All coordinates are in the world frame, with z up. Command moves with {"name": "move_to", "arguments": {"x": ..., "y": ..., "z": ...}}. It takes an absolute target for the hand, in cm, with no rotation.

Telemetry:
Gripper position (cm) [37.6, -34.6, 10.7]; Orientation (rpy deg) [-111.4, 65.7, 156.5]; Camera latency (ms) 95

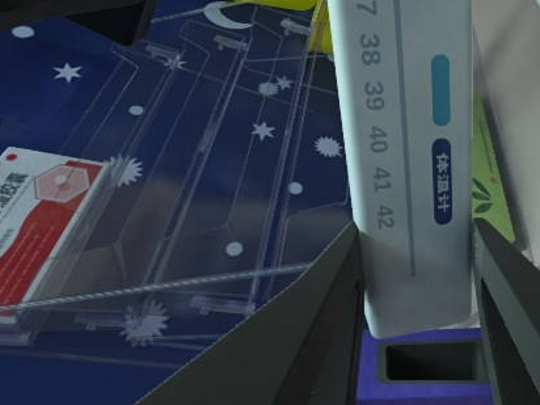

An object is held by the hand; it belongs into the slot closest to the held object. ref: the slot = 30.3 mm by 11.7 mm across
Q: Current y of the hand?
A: -34.6 cm
